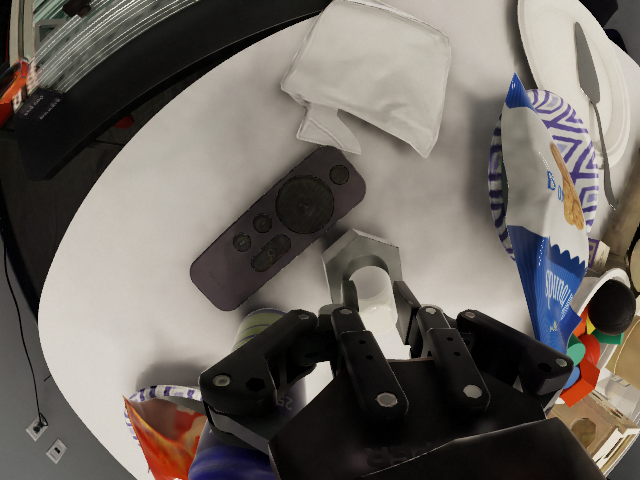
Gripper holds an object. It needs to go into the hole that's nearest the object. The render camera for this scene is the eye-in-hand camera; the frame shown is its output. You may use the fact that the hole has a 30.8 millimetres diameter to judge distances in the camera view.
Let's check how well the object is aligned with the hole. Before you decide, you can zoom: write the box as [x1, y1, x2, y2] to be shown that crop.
[310, 220, 430, 340]
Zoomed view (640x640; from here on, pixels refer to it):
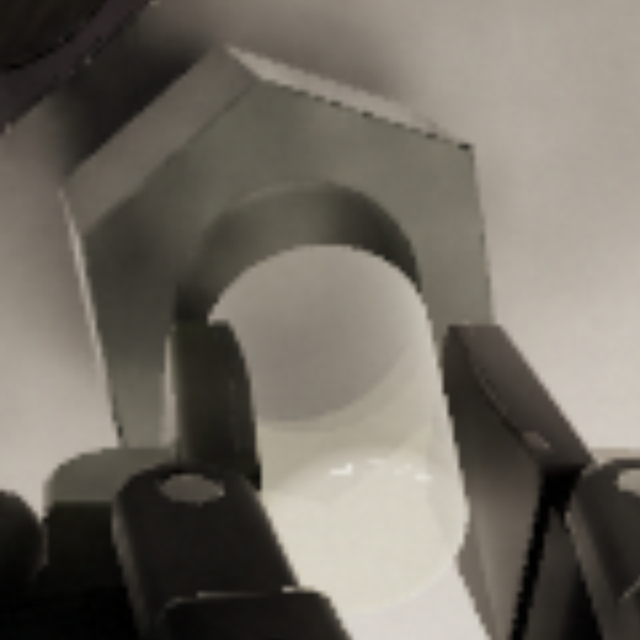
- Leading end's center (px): [316, 343]
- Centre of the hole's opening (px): [299, 303]
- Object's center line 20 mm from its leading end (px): [339, 446]
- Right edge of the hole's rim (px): [420, 298]
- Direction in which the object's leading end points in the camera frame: [0.02, -0.42, 0.91]
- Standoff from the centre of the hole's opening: 6.2 mm
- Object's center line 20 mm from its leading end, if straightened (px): [361, 406]
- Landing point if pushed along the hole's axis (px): [304, 325]
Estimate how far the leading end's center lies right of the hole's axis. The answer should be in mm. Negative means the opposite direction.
0.8
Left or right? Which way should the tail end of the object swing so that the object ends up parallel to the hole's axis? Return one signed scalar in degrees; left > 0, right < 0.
-5.4
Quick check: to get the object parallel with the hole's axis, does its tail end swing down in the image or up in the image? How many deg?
13.8° up
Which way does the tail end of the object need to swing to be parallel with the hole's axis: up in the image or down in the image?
Up
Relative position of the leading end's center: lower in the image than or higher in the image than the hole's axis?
Lower
